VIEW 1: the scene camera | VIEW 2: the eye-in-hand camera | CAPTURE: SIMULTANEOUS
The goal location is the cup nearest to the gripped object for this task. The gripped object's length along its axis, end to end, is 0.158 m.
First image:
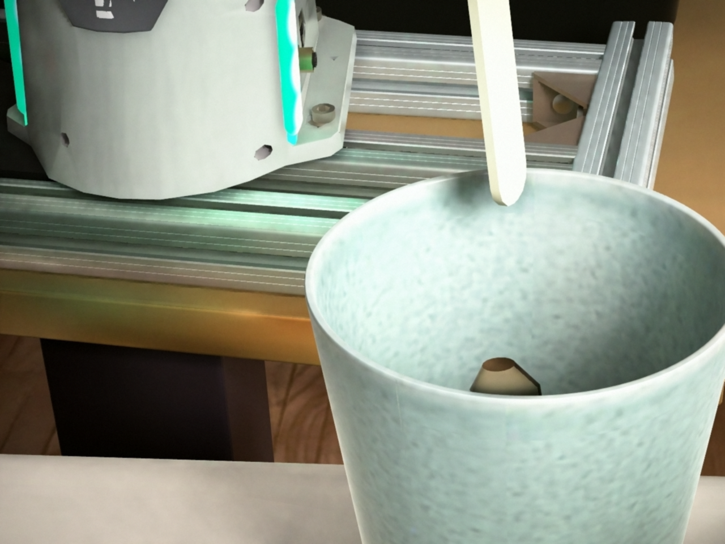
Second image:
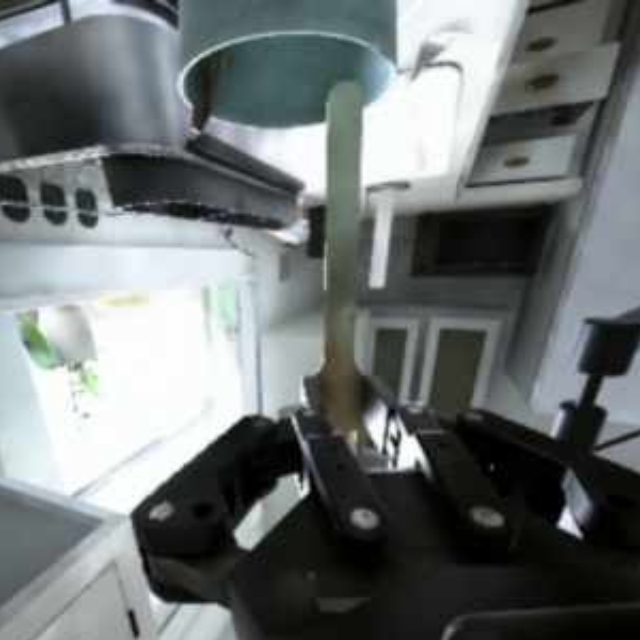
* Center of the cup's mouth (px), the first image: (522, 271)
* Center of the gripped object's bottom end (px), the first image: (511, 201)
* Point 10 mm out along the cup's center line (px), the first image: (522, 228)
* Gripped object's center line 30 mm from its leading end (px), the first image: (496, 72)
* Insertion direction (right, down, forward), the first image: [0.04, 0.85, 0.52]
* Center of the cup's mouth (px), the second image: (286, 93)
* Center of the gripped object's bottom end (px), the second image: (345, 82)
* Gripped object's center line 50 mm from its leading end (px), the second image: (342, 224)
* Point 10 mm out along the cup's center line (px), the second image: (286, 122)
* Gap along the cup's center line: 2 mm
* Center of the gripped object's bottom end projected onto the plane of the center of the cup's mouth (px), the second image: (345, 76)
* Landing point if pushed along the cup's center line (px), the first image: (511, 208)

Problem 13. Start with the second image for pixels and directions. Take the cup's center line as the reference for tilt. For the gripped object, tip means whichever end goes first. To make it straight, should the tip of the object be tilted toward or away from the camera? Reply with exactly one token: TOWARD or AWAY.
TOWARD

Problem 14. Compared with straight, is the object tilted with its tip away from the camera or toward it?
It's tilted with its tip away from the camera.

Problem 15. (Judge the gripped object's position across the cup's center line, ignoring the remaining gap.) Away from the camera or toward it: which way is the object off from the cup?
toward

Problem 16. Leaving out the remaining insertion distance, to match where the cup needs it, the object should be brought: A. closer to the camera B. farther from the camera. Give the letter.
B

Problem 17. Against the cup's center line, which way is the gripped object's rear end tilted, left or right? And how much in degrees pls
Right, 1 degree
